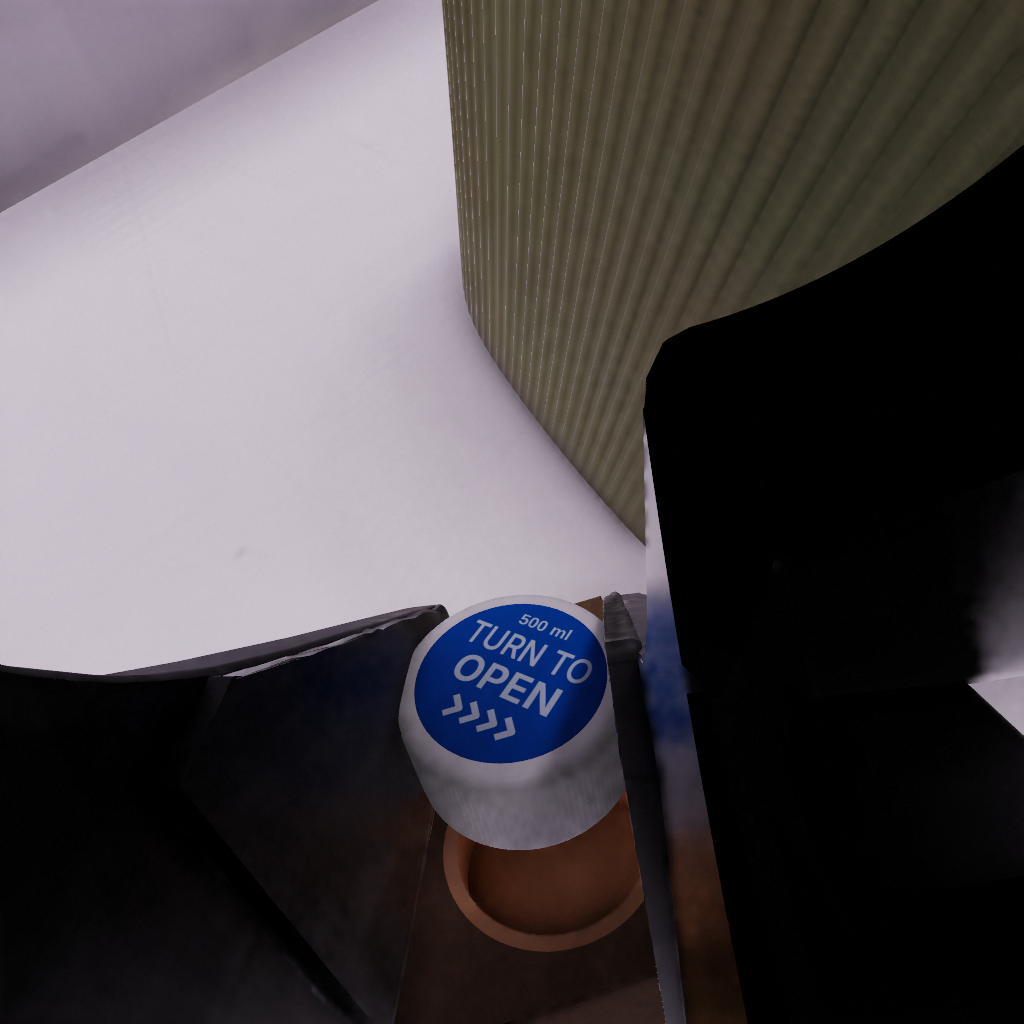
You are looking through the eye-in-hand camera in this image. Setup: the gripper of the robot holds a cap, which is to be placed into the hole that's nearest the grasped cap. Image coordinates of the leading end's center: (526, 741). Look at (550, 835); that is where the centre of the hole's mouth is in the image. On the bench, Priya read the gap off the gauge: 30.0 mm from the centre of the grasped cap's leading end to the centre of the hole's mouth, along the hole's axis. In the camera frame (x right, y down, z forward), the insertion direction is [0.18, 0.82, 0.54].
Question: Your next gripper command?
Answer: Tilt the cap's back end 6° to the far side, pivoting on its leading end. Move the cap 5.0 mm to the far side. Then guide it straight in.
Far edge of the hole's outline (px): (531, 758)
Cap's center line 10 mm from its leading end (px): (515, 698)
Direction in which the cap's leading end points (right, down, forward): [0.16, 0.77, 0.62]
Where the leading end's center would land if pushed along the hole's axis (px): (557, 862)
